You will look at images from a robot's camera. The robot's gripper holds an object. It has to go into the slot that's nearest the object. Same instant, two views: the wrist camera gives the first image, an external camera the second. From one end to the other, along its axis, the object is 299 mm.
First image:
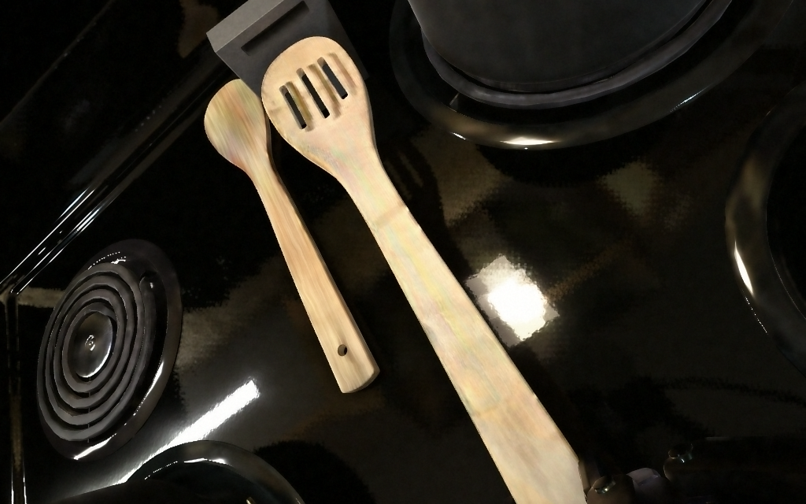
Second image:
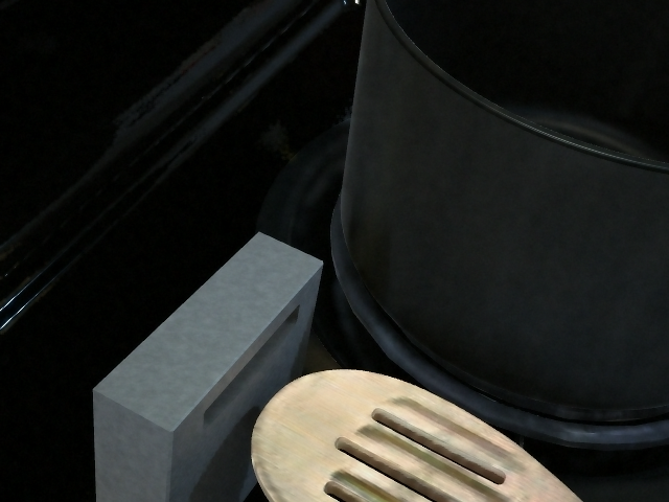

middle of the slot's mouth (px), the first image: (276, 30)
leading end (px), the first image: (289, 51)
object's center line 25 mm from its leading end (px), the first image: (302, 74)
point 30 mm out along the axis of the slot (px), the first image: (293, 58)
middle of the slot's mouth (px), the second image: (253, 366)
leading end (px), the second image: (267, 408)
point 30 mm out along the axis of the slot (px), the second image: (356, 418)
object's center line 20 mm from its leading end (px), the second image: (333, 442)
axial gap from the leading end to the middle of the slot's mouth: 6.1 mm
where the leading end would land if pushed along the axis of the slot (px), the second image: (247, 397)
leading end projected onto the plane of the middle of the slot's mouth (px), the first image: (285, 46)
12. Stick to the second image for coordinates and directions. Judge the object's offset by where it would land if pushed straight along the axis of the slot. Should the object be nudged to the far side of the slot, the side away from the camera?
No
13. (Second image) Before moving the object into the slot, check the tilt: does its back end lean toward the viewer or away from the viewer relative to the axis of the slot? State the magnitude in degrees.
1 deg toward
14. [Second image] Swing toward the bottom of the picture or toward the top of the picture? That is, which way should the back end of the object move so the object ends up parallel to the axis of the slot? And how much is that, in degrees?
0 deg
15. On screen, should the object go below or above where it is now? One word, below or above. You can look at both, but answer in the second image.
above
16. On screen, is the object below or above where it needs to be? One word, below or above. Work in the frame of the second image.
below
